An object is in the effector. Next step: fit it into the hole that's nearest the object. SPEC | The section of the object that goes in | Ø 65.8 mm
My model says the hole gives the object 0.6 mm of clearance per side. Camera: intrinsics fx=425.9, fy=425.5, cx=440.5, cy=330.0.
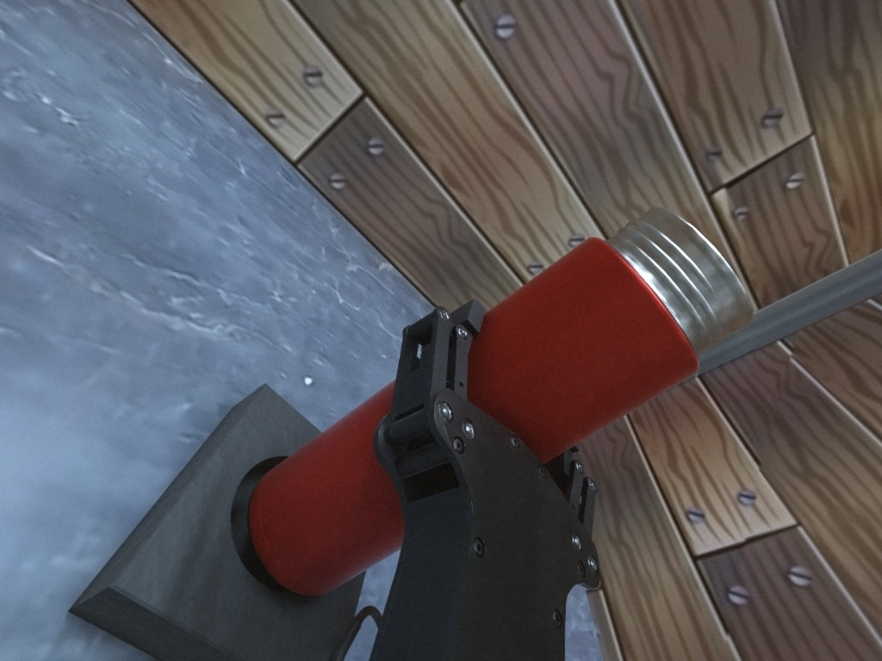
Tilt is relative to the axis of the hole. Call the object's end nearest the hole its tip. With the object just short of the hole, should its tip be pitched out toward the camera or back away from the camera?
Back away from the camera
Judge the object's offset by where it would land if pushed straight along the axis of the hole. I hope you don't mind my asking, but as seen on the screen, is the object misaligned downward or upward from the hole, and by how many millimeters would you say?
Downward, 6.1 mm
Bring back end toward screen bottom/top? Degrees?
Toward screen bottom, 5°
